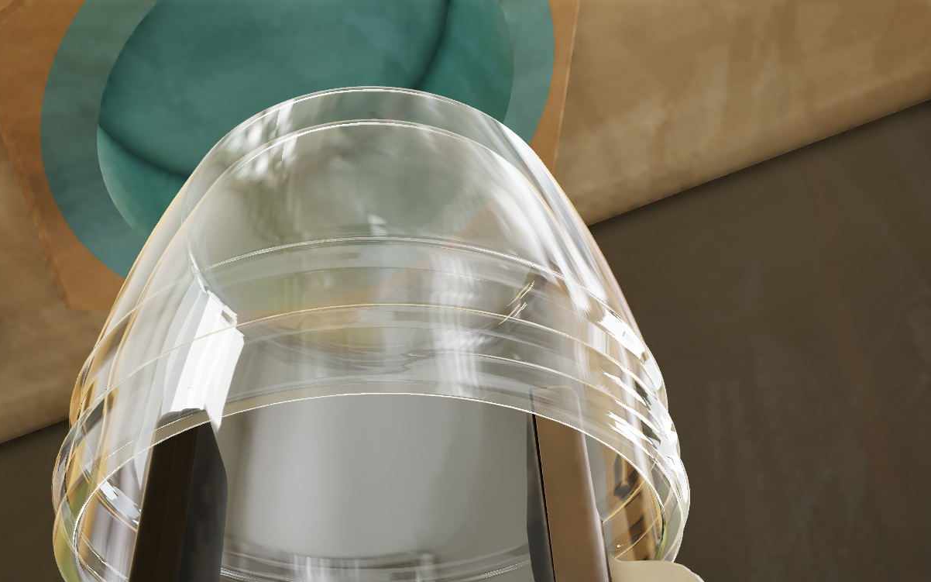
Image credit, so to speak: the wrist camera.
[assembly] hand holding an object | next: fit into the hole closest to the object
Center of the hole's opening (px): [320, 125]
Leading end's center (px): [377, 232]
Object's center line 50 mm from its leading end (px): [375, 475]
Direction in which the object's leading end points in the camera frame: [-0.06, -0.75, 0.66]
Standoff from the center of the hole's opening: 29.3 mm
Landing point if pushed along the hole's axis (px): [324, 131]
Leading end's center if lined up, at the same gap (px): [374, 225]
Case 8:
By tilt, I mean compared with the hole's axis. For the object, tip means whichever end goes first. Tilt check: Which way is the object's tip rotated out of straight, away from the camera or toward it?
The tip is rotated 8° away from the camera.
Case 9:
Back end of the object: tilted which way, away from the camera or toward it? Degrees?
Toward the camera, 8°
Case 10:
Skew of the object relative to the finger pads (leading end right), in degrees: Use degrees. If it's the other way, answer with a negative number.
1
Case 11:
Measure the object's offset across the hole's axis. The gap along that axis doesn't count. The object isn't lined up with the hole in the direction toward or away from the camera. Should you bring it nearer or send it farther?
Nearer
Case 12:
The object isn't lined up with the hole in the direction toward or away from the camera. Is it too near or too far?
Too far
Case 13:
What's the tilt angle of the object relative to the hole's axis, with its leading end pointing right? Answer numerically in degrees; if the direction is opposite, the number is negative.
20
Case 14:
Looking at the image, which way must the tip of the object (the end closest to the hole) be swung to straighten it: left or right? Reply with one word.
left
